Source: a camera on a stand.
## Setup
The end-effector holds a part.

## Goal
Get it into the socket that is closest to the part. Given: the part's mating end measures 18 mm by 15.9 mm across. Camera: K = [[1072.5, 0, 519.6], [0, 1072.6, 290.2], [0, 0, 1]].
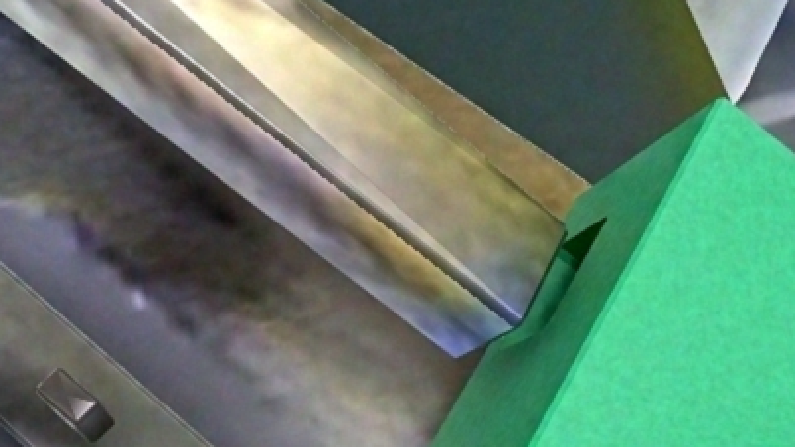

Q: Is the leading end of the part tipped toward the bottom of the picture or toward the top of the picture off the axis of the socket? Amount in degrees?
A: 3 degrees down
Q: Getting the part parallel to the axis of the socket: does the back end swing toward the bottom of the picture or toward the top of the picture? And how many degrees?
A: 3 degrees down
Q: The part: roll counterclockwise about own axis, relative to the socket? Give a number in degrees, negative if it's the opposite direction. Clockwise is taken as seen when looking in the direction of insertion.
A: 11
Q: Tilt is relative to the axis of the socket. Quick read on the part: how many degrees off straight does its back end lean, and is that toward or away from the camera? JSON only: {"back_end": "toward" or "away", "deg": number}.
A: {"back_end": "toward", "deg": 5}
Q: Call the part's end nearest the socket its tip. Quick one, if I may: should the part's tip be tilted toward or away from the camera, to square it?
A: Toward
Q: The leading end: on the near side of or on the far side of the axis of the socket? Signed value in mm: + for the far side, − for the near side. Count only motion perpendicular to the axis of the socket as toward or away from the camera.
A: -3
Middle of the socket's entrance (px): (550, 285)
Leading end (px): (515, 296)
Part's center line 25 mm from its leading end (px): (366, 176)
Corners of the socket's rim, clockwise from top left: (555, 248), (610, 213), (544, 329), (494, 353)
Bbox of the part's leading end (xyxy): [457, 226, 574, 364]
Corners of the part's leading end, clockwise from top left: (508, 267), (574, 226), (524, 329), (457, 364)
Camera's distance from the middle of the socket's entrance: 14.5 cm
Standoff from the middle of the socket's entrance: 4 mm
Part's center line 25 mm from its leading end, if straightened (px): (359, 183)
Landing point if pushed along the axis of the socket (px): (538, 312)
